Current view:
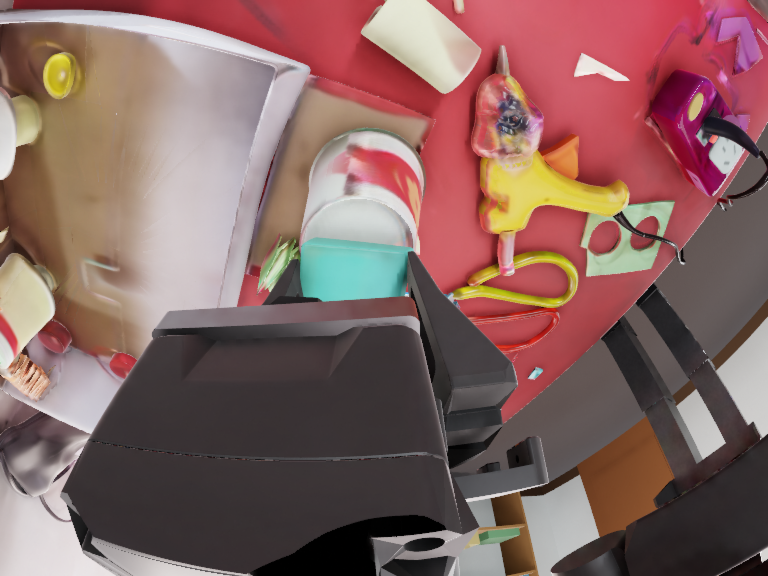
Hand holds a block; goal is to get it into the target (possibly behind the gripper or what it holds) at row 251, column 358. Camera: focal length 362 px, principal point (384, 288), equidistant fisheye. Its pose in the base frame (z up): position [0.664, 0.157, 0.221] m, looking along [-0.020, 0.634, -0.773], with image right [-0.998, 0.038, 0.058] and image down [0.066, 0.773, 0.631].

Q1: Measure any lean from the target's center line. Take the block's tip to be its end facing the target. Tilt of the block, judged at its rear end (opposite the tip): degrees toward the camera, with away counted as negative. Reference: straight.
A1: 7°

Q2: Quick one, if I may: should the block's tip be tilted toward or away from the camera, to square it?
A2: Toward

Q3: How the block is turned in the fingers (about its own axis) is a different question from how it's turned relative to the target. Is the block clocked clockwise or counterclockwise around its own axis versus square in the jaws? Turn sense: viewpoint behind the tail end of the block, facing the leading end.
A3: clockwise

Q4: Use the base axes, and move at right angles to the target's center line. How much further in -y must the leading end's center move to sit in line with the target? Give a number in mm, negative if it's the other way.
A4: 14.4

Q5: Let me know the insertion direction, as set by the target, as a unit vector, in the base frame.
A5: [0.00, 0.00, -1.00]

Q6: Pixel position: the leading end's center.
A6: (357, 280)

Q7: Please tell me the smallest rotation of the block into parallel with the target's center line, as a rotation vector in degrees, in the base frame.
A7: [-7, 0, 0]

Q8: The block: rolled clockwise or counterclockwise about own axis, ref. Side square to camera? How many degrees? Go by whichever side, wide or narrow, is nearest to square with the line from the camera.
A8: 5° clockwise

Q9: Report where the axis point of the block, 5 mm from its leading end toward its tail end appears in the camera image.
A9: (357, 286)

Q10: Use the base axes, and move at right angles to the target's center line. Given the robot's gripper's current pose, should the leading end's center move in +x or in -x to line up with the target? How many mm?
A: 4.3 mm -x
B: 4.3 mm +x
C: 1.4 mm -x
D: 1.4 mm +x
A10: C

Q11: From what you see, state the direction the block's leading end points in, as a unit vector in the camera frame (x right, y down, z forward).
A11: [-0.05, -0.53, 0.85]

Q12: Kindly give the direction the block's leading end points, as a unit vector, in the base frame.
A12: [-0.01, 0.12, -0.99]

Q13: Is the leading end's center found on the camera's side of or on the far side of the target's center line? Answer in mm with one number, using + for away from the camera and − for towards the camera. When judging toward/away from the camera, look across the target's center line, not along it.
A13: 14.4

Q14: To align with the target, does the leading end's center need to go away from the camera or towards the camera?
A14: towards

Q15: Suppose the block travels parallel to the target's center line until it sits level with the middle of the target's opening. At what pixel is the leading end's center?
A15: (357, 276)
